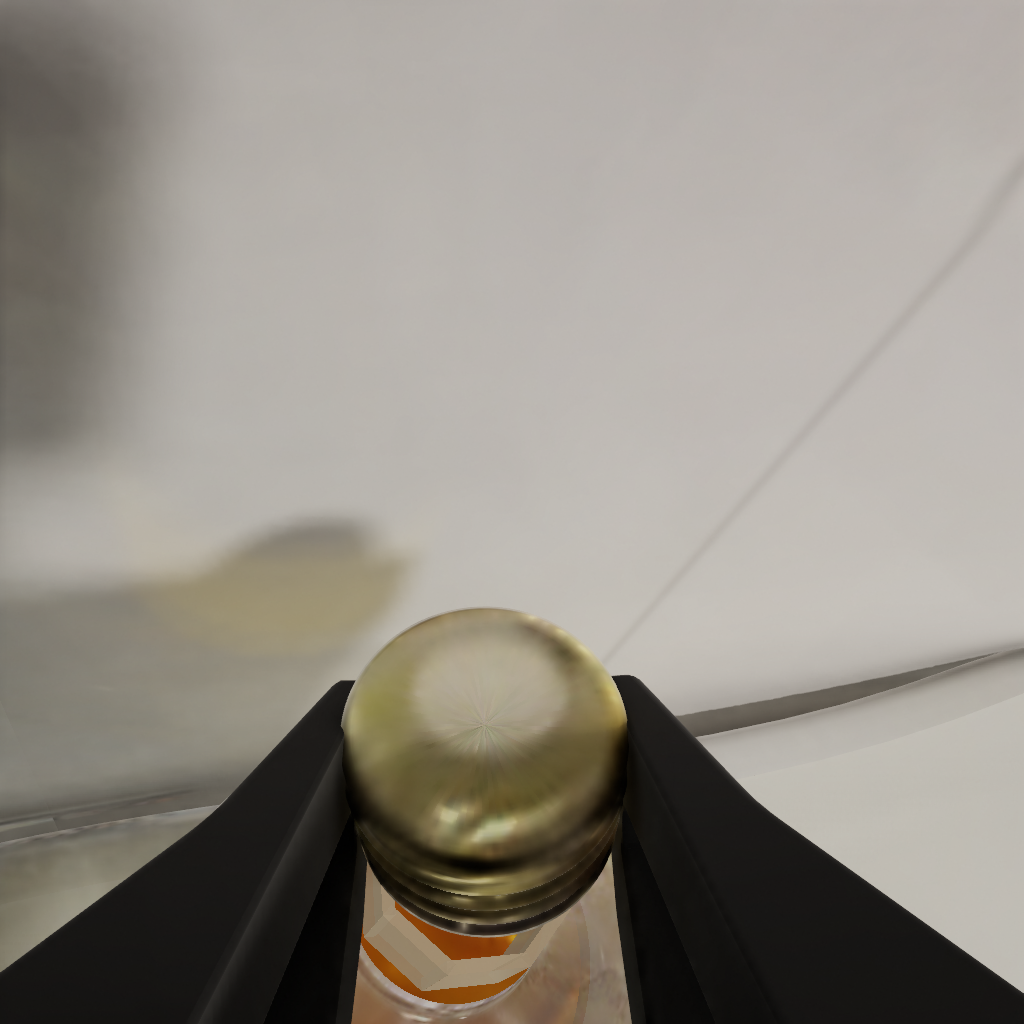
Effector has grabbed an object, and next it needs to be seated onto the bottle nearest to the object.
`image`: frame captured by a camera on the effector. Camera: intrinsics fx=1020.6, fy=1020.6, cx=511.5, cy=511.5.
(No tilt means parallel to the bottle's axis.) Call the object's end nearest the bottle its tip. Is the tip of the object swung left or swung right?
It's swung right.
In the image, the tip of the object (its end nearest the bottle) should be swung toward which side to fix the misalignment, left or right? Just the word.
left
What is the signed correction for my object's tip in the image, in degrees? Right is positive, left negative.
-13°
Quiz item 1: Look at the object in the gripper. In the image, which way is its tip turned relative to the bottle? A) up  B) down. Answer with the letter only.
B
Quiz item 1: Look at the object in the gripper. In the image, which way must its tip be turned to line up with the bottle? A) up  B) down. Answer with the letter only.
A
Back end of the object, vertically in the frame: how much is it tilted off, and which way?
5°, up
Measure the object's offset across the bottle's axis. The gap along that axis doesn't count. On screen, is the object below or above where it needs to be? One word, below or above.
above
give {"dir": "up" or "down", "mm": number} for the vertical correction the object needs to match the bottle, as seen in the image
{"dir": "down", "mm": 5.9}
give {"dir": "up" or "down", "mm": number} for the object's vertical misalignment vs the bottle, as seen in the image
{"dir": "up", "mm": 5.9}
